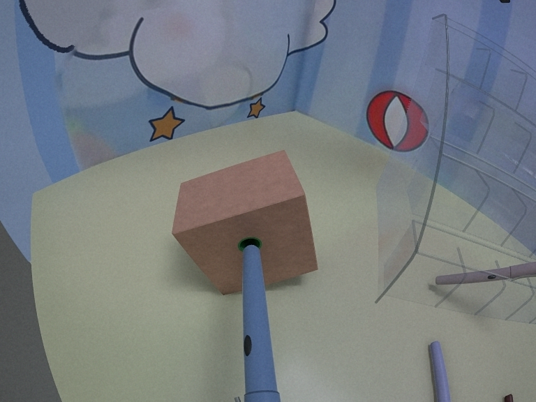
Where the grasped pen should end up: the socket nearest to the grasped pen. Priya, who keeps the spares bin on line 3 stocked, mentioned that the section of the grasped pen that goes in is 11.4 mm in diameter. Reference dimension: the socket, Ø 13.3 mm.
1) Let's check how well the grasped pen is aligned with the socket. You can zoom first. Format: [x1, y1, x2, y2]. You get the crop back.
[200, 210, 310, 320]
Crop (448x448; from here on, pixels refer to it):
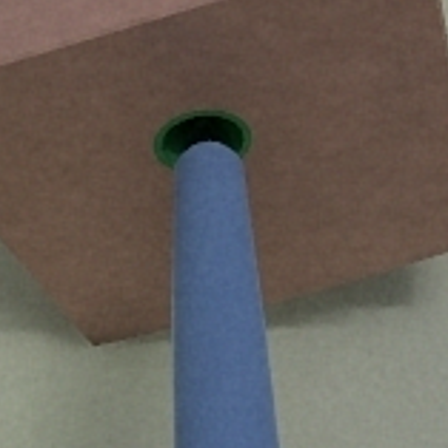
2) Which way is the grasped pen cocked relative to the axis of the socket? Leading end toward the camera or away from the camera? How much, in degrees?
away, 9 degrees
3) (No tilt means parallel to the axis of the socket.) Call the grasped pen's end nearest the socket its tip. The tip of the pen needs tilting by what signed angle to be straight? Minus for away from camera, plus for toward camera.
+9°
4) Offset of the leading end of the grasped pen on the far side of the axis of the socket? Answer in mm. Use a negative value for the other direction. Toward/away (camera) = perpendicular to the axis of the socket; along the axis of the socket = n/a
-8.1
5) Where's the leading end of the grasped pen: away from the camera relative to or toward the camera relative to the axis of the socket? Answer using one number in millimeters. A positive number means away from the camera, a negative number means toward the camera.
-8.1
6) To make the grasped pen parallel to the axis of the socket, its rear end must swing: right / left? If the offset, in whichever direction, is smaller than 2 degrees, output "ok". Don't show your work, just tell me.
right
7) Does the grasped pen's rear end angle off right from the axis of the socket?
no
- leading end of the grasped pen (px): (208, 160)
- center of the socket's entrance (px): (202, 143)
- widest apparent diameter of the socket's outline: 84 px
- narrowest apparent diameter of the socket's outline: 53 px
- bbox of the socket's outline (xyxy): [161, 115, 244, 169]
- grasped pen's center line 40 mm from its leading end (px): (222, 383)
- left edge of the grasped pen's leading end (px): (176, 163)
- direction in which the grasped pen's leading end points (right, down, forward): [-0.09, -0.51, 0.86]
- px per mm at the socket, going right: 6.3
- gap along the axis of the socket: 10.3 mm
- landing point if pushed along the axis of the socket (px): (200, 109)
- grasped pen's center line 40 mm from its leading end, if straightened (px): (249, 406)
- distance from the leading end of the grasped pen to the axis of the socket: 8.2 mm
